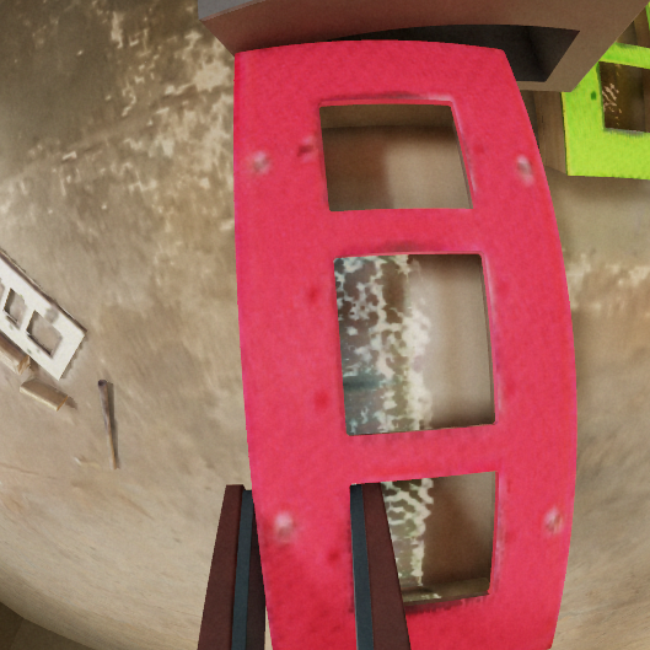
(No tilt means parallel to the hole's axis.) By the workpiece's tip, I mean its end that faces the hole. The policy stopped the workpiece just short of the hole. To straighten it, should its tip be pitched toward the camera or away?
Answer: Its tip should be pitched toward the camera.
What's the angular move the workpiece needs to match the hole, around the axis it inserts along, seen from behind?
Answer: 11 degrees counterclockwise
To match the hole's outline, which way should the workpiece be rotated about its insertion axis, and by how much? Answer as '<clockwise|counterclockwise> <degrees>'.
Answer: counterclockwise 11
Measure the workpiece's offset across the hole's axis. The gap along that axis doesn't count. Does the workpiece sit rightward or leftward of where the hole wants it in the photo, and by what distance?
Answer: Leftward, 27.5 mm
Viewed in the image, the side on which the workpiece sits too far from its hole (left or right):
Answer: Left
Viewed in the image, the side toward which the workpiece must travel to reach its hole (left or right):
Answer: Right
